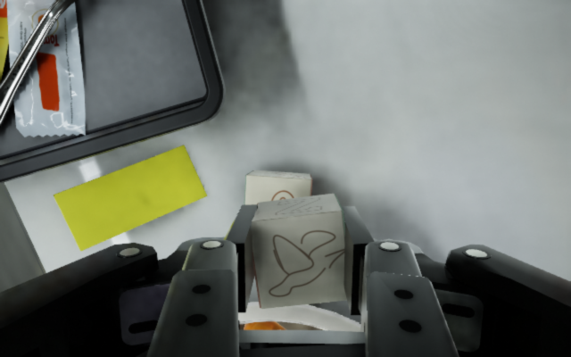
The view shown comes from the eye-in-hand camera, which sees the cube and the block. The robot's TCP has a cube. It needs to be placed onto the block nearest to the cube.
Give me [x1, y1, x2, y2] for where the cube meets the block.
[190, 110, 430, 350]
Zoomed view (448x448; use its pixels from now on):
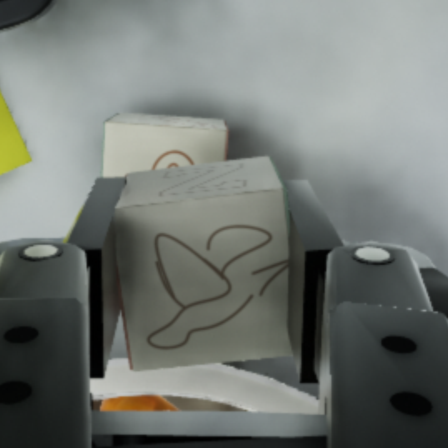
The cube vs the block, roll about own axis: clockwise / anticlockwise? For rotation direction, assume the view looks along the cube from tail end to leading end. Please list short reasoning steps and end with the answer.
Across its leading end, its midline runs from [135, 240] to [279, 223]
Matched to the block, that would run from [135, 226] to [279, 237]
So it's rolled about 11° anticlockwise
Answer: anticlockwise
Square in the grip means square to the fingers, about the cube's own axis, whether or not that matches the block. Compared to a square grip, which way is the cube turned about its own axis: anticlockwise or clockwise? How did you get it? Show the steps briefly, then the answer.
Across its leading end, its midline runs from [135, 240] to [279, 223]
Square in the fingers, that would run from [135, 230] to [279, 233]
So it's rolled about 8° anticlockwise
Answer: anticlockwise
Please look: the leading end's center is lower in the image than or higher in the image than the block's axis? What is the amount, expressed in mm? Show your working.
Leading end at [207, 232], block at [162, 185]
Gap along the axis ≈ 22.9 mm
Pushed straight on, it lands at [206, 209]
Its miss has a component of 23.2 px toward the bottom of the picture
Scale that way ≈ 4.05 px/mm
Offset = 23.2 / 4.05 = 5.7 mm
Answer: 5.7 mm lower
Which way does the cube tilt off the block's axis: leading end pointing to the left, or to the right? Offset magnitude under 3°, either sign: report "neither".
neither
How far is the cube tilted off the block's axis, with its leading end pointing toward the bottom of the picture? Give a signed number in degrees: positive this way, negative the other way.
-3
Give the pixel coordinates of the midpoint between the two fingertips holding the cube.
[204, 228]
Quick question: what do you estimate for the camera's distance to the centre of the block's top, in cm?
17.2 cm
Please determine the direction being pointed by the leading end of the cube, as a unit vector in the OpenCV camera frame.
[0.04, -0.14, 0.99]
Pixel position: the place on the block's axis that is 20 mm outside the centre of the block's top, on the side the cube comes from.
[156, 202]
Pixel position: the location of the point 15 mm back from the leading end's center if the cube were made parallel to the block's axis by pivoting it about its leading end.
[207, 251]
